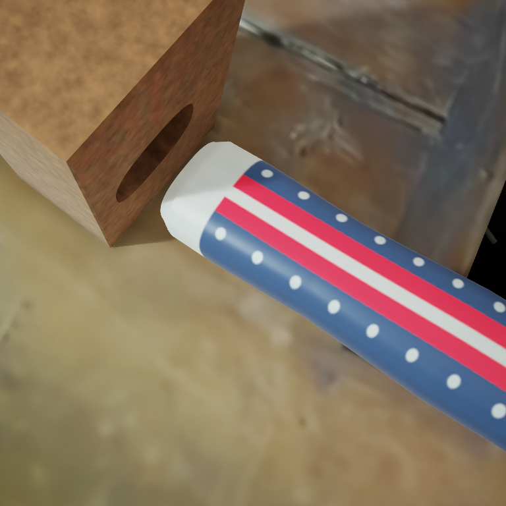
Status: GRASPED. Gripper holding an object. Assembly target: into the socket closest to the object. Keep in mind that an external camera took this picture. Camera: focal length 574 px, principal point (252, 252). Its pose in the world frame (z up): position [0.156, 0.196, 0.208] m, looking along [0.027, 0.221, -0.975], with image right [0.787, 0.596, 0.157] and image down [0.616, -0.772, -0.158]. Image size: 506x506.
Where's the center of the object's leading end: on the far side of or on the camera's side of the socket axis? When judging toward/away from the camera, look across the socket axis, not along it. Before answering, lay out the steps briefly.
Leading end at (188, 180), socket at (155, 153)
Gap along the axis ≈ 12.8 mm
Pushed straight in, it lands at (152, 152)
Its miss has a component of 2.8 px towards the camera
Scale that way ≈ 0.75 px/mm
Offset = 2.8 / 0.75 = 3.7 mm
So: Camera's side
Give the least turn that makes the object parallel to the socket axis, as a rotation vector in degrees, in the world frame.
[0, 20, 0]
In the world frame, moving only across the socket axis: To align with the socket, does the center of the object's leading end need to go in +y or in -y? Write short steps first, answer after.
Move down in the image ≈ -0.2 mm, along [0.00, -0.97, -0.25]
Move away from the camera ≈ 3.7 mm, along [0.00, 0.25, -0.97]
y: -0.2 × -0.97 + 3.7 × 0.25 = 1.1 mm
So: +y
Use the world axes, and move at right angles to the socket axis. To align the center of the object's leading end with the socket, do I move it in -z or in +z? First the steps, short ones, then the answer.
Move down in the image ≈ -0.2 mm, along [0.00, -0.97, -0.25]
Move away from the camera ≈ 3.7 mm, along [0.00, 0.25, -0.97]
z: -0.2 × -0.25 + 3.7 × -0.97 = -3.5 mm
So: -z
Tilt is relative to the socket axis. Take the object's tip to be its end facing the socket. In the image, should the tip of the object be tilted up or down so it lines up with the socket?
up
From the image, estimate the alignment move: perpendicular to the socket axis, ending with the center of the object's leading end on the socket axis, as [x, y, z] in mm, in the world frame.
[0.0, 1.2, -3.6]
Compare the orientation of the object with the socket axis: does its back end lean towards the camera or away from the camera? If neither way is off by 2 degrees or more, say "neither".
Towards
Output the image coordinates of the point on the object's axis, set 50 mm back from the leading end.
(336, 274)
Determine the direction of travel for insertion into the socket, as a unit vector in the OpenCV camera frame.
[-0.79, -0.62, -0.03]
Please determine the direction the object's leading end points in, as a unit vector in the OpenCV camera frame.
[-0.80, -0.52, 0.31]
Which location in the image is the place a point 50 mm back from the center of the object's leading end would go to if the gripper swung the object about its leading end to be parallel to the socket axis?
(326, 289)
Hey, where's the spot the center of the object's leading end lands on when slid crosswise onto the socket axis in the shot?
(190, 181)
